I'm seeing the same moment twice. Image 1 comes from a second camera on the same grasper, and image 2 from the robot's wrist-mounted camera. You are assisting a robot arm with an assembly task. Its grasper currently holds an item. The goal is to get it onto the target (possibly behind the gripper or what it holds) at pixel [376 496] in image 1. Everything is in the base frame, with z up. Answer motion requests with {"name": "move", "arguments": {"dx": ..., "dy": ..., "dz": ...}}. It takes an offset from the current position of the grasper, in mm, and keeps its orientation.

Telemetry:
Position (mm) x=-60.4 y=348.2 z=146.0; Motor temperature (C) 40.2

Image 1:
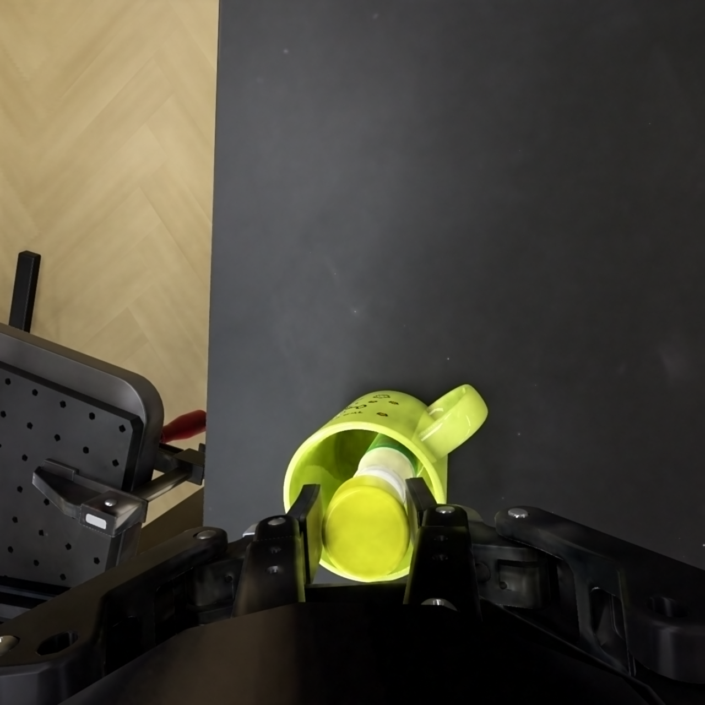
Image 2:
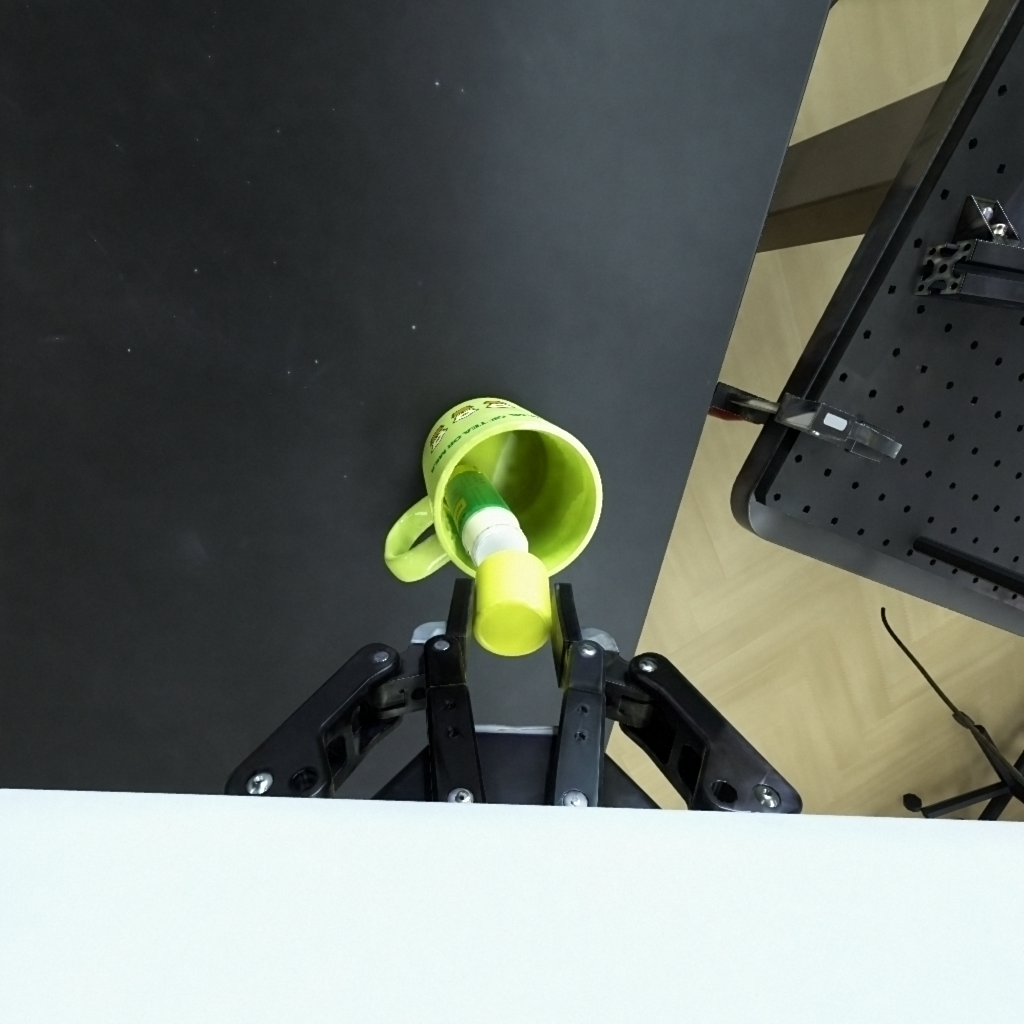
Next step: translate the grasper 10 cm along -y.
{"name": "move", "arguments": {"dx": 0.0, "dy": -100.0, "dz": 0.0}}
